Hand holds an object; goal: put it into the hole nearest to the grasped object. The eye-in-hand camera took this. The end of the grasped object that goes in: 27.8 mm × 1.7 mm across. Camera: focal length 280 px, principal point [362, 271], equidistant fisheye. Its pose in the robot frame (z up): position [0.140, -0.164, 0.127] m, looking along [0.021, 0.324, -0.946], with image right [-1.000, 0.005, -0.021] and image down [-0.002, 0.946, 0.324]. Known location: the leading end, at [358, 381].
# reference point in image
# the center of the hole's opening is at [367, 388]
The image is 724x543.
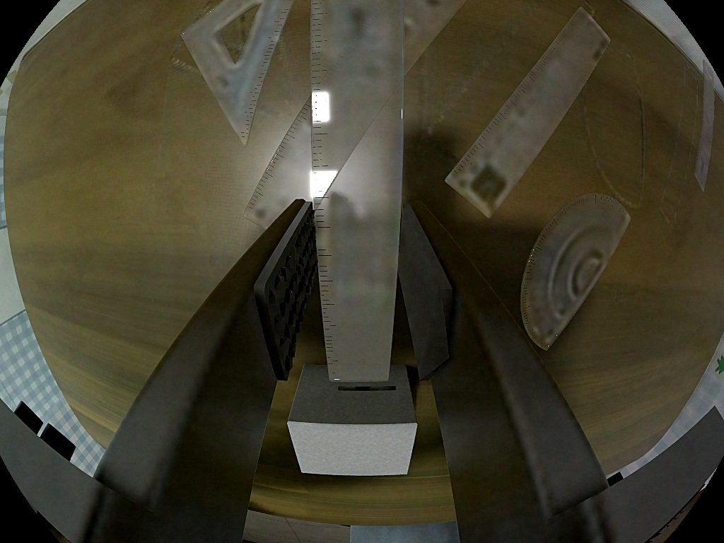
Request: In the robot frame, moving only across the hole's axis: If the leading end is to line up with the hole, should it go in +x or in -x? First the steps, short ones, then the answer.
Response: Move right ≈ 4.2 mm, along [-1.00, 0.00, -0.02]
Move away from the camera ≈ 5.5 mm, along [0.02, 0.00, -1.00]
x: 4.2 × -1.0 + 5.5 × 0.02 = -4.1 mm
Final answer: -x

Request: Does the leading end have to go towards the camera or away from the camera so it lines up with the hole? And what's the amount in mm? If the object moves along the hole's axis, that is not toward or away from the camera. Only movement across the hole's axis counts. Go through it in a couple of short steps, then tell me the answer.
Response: Leading end at [358, 381], hole at [367, 388]
Gap along the axis ≈ 9.8 mm
Pushed straight in, it lands at [358, 396]
Its miss has a component of 7.4 px towards the camera
Scale that way ≈ 1.34 px/mm
Offset = 7.4 / 1.34 = 5.5 mm
Final answer: Away, 5.5 mm

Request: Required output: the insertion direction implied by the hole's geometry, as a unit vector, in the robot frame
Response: [0.00, 1.00, 0.00]

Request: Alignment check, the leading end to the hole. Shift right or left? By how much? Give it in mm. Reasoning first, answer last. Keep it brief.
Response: Leading end at [358, 381], hole at [367, 388]
Gap along the axis ≈ 9.8 mm
Pushed straight in, it lands at [358, 396]
Its miss has a component of 8.4 px left
Scale that way ≈ 2.01 px/mm
Offset = 8.4 / 2.01 = 4.2 mm
Final answer: Right, 4.2 mm

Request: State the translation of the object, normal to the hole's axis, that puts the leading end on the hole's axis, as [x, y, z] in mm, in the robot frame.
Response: [-4.1, 0.0, -5.6]

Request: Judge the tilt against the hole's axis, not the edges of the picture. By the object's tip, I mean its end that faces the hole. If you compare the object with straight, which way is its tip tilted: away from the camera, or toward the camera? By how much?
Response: Away from the camera, 9 degrees

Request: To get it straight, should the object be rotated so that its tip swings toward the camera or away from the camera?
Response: Toward the camera

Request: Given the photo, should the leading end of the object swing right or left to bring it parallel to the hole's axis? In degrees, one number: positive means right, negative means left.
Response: 0
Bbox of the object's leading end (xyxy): [330, 379, 386, 382]
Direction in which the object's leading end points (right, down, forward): [0.00, 0.89, 0.46]
